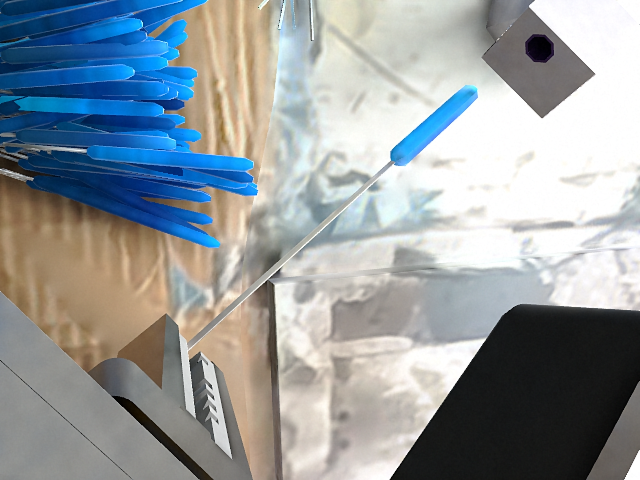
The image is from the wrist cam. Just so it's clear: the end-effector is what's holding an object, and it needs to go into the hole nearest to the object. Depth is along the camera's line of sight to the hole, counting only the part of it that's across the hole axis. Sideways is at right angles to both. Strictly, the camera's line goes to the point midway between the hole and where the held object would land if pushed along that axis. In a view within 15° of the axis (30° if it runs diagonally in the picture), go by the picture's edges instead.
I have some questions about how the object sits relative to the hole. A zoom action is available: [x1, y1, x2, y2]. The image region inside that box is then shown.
[400, 0, 580, 180]
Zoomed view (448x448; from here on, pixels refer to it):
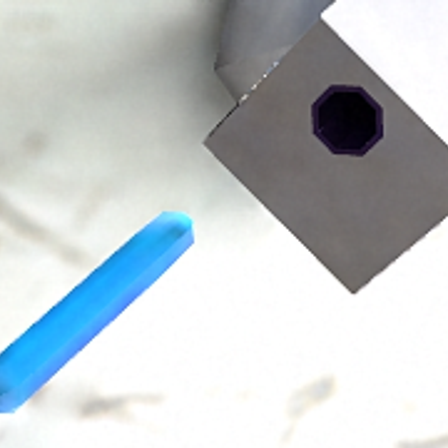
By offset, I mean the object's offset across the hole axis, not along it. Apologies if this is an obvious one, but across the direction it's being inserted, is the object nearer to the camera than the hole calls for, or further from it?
further
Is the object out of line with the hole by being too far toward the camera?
No
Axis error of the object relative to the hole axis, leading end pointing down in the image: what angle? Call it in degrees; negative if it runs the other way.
1
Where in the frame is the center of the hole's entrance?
(347, 120)
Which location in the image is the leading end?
(183, 223)
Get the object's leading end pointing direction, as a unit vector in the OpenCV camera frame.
[0.61, -0.56, 0.56]
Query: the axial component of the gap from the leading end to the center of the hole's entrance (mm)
31.2 mm
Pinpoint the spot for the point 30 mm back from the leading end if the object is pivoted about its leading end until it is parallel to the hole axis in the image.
(57, 342)
